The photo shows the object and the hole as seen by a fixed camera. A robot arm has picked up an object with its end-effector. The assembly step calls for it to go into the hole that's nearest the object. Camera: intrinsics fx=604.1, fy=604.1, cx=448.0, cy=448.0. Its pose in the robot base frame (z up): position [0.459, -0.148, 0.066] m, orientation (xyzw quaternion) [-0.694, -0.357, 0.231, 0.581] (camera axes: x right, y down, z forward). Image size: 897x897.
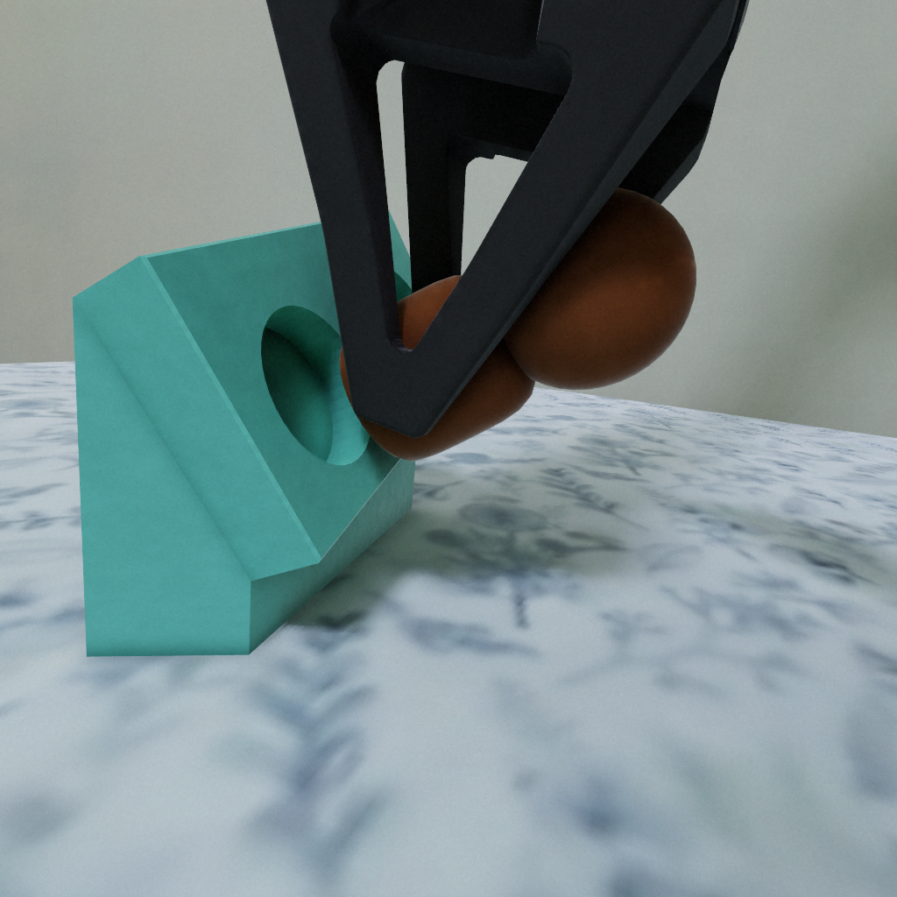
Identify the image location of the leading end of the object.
(381, 398)
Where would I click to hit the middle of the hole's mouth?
(322, 385)
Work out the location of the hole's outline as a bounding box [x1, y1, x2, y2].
[261, 306, 371, 464]
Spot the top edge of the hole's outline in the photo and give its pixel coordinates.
(288, 305)
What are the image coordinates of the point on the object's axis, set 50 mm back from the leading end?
(598, 287)
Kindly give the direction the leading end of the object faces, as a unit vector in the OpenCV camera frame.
[-0.85, 0.38, 0.36]
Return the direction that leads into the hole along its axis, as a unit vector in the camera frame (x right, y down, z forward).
[-0.87, 0.28, 0.40]
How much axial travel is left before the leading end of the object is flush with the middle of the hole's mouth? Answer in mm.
3.8 mm
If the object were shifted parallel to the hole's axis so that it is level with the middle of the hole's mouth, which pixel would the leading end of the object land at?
(366, 403)
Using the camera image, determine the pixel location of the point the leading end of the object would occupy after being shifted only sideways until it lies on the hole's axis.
(337, 378)
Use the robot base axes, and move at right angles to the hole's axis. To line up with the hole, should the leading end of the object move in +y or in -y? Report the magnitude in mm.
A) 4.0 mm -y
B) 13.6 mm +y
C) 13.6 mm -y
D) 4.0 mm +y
C
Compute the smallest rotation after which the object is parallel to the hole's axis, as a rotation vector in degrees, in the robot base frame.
[-2, 6, -2]
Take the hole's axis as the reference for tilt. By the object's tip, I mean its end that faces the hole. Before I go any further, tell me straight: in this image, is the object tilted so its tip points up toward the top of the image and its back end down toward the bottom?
No
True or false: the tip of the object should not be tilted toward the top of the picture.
False
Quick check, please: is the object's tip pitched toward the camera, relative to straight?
Yes
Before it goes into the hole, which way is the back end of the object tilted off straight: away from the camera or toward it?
The back end is tilted 3° away from the camera.
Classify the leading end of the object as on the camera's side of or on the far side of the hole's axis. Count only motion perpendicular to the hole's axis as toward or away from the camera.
far side
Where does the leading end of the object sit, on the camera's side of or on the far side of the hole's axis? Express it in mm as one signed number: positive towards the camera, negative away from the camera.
-13.5
